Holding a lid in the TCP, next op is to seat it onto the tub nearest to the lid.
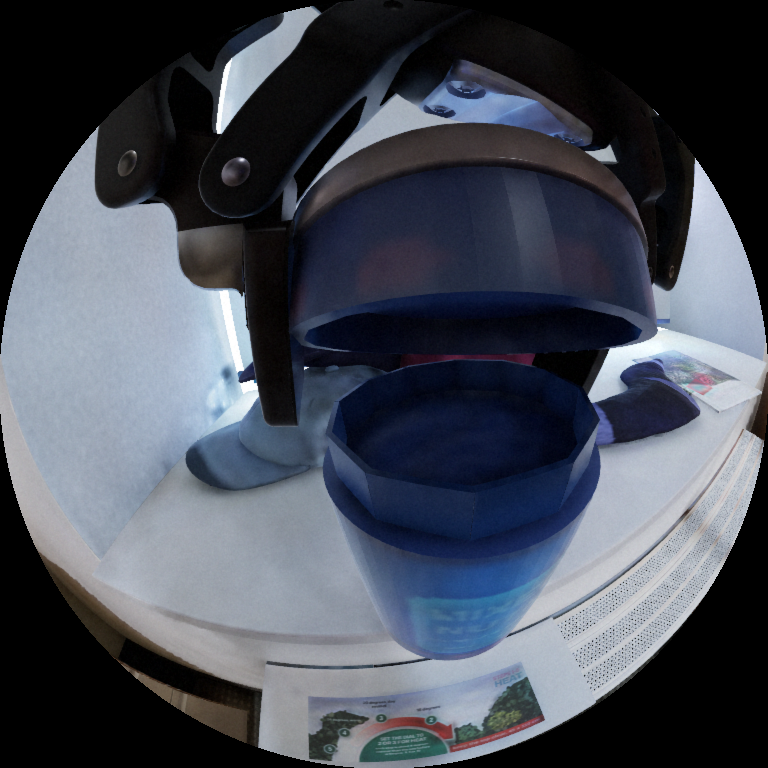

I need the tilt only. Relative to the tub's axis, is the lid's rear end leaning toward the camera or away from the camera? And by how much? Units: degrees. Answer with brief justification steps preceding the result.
If it were straight, the lid would be seen about 78° from end-on
It's seen about 96° from end-on
Its rear end leans 96 - 78 = 18° away from the camera, so its leading end points toward the camera
=> Away, 18°
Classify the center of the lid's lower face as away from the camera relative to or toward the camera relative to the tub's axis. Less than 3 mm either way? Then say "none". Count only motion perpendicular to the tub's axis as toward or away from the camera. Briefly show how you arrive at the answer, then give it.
Leading end at (473, 343), tub at (462, 394)
Gap along the axis ≈ 13.6 mm
Pushed straight on, it lands at (474, 402)
Its miss has a component of 8.0 px toward the camera
Scale that way ≈ 1.72 px/mm
Offset = 8.0 / 1.72 = 4.7 mm
=> Toward
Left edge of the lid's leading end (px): (319, 348)
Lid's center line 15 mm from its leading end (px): (469, 276)
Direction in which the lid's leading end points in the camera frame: [0.01, 1.00, 0.04]
